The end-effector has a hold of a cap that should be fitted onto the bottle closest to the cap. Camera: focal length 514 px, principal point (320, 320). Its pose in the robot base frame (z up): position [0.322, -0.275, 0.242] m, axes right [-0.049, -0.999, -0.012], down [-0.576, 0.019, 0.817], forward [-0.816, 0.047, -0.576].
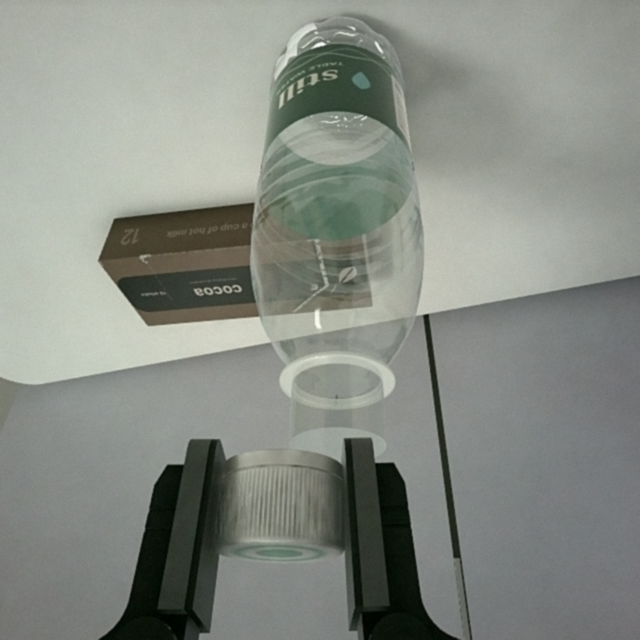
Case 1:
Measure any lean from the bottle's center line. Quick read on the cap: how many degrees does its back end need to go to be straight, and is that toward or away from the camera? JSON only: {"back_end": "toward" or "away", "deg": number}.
{"back_end": "toward", "deg": 2}

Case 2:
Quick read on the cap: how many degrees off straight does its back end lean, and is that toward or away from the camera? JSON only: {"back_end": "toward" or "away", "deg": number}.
{"back_end": "away", "deg": 2}

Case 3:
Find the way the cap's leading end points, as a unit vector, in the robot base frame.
[0.03, 0.00, -1.00]

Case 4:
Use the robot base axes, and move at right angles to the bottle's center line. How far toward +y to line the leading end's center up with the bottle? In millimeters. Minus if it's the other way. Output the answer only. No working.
-13.4

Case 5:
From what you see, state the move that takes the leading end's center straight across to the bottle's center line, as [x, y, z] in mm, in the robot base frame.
[-2.0, -13.4, 0.0]

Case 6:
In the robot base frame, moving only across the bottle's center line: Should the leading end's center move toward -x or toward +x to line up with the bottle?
-x

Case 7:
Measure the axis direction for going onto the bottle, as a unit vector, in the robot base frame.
[0.00, 0.00, -1.00]

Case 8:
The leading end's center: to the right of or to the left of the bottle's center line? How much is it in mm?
Left, 13.5 mm

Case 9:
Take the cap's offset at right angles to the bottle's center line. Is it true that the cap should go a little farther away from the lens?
Yes

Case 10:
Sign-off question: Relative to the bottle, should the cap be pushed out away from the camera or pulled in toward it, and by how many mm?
Out away from the camera, 1.1 mm

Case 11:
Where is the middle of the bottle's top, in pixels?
(337, 447)

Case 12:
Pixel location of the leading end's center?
(283, 468)

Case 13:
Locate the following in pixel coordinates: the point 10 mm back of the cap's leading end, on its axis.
(281, 510)

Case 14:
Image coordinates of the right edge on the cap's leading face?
(343, 469)

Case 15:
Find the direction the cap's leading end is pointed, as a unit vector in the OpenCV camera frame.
[0.01, -0.83, 0.55]

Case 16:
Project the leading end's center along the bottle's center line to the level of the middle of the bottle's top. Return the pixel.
(285, 444)
